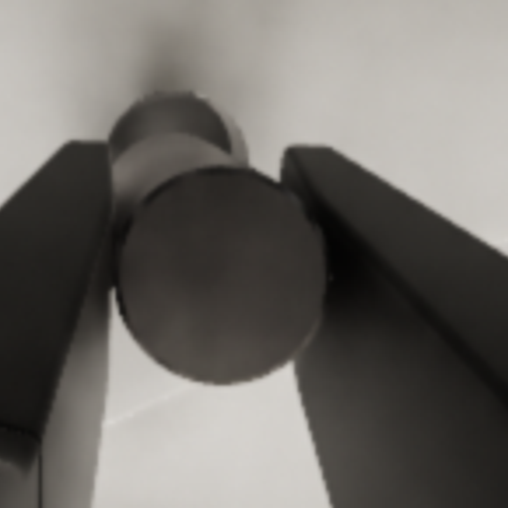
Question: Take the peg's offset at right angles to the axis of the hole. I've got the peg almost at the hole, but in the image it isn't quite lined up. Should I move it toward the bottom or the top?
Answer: top
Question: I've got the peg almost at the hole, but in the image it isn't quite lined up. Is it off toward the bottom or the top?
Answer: bottom
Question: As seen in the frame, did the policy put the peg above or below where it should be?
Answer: Below
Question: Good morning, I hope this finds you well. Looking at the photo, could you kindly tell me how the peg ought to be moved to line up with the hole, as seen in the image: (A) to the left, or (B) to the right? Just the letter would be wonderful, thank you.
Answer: B
